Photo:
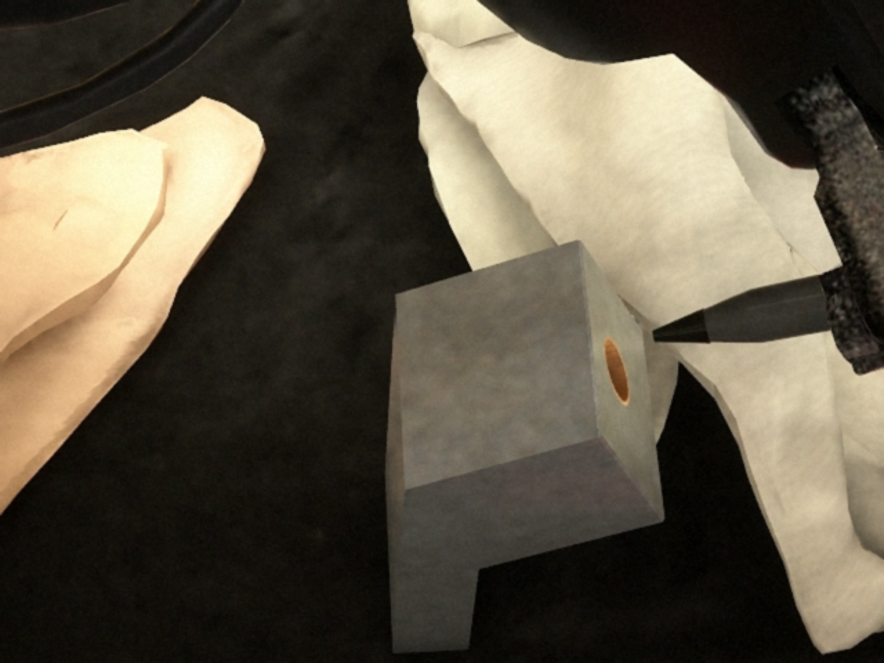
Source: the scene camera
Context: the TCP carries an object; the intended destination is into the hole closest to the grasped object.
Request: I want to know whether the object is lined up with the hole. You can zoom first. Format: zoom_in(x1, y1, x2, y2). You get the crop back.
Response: zoom_in(470, 230, 850, 610)
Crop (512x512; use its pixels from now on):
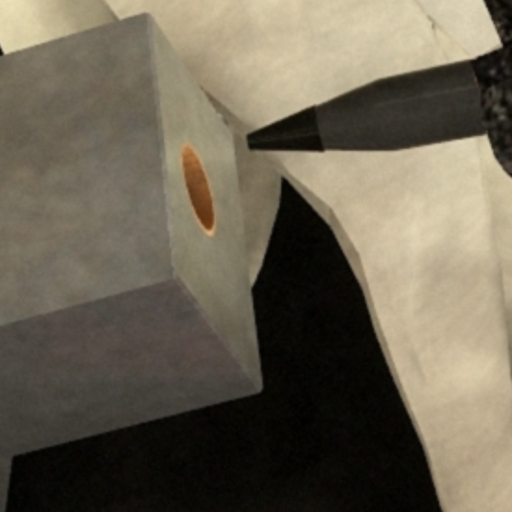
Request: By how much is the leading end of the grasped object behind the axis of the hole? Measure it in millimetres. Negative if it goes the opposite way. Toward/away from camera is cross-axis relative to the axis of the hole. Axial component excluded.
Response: -5.2
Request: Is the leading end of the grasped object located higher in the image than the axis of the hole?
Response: yes
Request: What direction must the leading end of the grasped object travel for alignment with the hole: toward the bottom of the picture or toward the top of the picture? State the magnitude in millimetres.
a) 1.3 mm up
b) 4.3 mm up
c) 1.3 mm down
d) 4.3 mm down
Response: d
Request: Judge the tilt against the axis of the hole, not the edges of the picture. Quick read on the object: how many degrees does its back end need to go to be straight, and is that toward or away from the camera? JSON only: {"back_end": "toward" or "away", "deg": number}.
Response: {"back_end": "toward", "deg": 6.6}
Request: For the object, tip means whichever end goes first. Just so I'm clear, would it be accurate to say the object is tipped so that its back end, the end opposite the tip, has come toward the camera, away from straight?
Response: No
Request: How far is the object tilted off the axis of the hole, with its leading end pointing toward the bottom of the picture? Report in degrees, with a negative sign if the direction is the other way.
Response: -4.6
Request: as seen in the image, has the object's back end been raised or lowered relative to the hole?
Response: it's been lowered.
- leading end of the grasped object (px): (247,142)
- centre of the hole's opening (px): (198,188)
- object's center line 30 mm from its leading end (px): (468,98)
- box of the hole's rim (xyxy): [182, 147, 213, 230]
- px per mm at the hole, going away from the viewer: 1.8
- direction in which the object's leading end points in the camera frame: [-0.96, 0.19, 0.20]
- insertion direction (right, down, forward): [-0.91, 0.27, 0.31]
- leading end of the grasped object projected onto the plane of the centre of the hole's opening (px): (180,161)
